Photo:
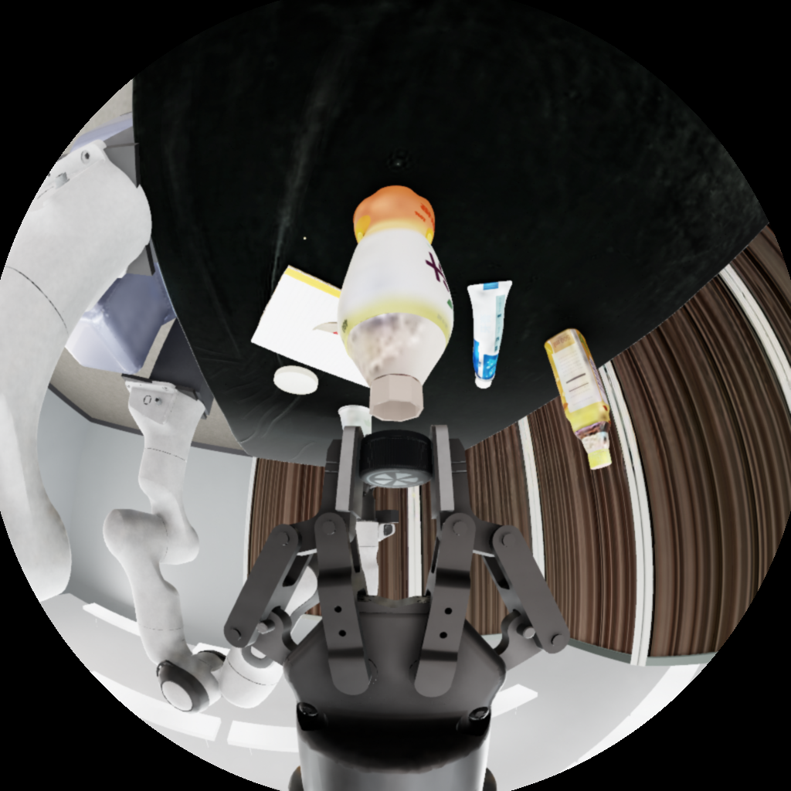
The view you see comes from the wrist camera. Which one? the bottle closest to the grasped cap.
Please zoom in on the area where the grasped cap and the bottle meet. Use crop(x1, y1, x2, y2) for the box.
crop(330, 390, 450, 510)
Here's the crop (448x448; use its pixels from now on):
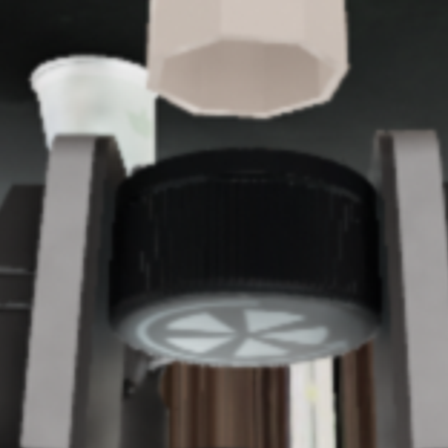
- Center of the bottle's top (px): [245, 79]
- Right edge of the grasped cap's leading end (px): [377, 204]
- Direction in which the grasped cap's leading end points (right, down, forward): [0.00, -0.83, 0.55]
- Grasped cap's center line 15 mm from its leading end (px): [245, 326]
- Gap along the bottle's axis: 16.4 mm
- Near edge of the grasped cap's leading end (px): [245, 146]
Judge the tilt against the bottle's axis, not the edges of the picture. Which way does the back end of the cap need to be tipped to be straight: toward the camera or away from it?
The back end needs to be tipped away from the camera.
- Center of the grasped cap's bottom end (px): [246, 205]
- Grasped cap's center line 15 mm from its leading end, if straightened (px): [246, 329]
